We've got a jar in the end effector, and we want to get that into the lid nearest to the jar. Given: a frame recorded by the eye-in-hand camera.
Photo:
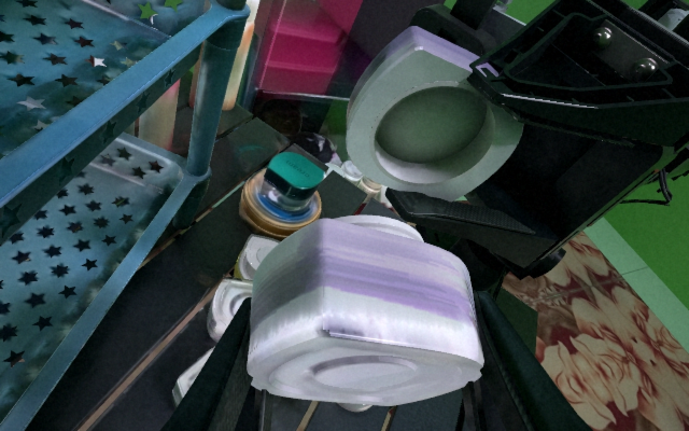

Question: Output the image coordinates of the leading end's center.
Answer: (359, 253)

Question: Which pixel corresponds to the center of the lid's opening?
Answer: (433, 140)

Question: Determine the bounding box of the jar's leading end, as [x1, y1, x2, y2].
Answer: [294, 215, 424, 283]

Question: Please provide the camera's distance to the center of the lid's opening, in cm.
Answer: 13.5 cm

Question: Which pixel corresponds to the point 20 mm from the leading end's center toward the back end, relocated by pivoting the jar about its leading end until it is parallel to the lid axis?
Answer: (362, 319)

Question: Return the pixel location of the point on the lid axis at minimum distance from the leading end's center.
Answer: (456, 229)

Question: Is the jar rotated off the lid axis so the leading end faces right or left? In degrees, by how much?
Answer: 1° right

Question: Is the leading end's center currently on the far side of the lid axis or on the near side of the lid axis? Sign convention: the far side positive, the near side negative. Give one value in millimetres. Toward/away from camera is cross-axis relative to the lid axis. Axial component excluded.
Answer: 5

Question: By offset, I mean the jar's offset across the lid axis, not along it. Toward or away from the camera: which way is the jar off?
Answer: Away from the camera

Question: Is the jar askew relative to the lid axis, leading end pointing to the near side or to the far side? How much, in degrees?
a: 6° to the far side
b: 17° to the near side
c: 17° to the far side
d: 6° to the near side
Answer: d

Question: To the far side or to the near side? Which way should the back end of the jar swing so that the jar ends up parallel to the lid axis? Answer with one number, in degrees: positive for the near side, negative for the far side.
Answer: 6

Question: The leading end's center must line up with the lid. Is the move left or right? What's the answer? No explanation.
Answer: right

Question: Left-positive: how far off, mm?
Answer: 26 mm
